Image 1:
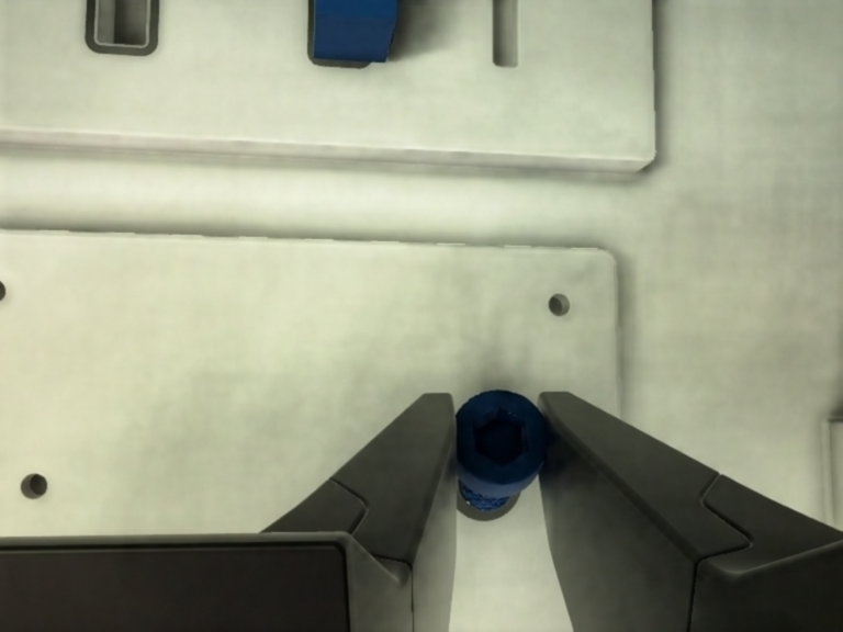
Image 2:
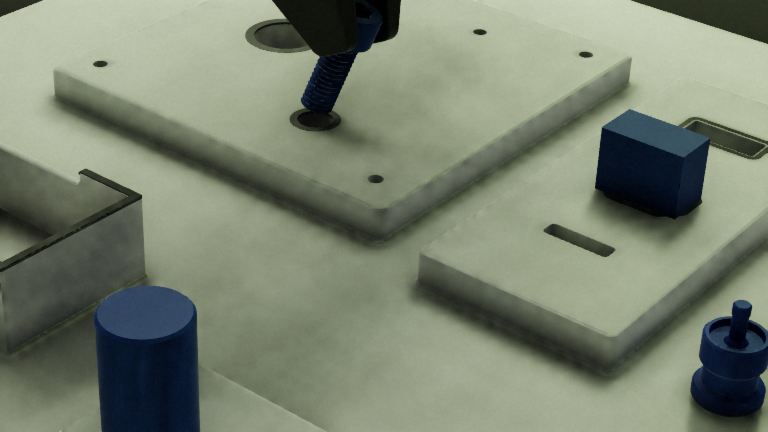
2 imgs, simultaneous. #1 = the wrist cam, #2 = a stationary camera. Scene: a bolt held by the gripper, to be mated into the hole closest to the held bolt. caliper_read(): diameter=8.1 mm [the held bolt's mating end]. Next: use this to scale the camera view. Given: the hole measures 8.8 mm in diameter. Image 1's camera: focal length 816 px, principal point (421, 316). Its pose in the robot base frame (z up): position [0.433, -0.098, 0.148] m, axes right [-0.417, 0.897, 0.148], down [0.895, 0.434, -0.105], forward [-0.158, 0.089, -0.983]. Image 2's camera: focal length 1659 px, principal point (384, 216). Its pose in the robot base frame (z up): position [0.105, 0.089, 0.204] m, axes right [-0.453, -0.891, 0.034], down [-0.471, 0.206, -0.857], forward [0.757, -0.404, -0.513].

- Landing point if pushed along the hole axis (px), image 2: (315, 118)
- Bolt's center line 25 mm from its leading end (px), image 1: (498, 442)
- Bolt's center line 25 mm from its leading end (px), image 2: (353, 21)
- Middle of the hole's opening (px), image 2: (315, 119)

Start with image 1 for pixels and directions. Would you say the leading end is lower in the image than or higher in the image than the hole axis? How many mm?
0 mm

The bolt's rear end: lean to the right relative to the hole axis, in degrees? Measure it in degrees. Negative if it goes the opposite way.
-9

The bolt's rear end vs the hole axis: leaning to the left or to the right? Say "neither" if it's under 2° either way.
Left
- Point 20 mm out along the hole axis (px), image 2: (316, 44)
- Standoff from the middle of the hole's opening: 4 mm
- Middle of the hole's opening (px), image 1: (484, 481)
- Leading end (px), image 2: (316, 105)

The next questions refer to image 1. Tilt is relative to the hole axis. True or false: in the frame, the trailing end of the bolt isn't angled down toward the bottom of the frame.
True

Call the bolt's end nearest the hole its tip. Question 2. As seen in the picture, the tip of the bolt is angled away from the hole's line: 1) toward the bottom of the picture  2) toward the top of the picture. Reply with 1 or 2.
1
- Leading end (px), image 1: (486, 485)
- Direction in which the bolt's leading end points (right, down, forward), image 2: [-0.37, 0.76, 0.54]
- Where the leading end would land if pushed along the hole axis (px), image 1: (481, 483)

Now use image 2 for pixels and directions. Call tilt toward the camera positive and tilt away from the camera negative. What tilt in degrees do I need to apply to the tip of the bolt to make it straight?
+5°

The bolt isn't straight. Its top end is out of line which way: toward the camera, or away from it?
toward
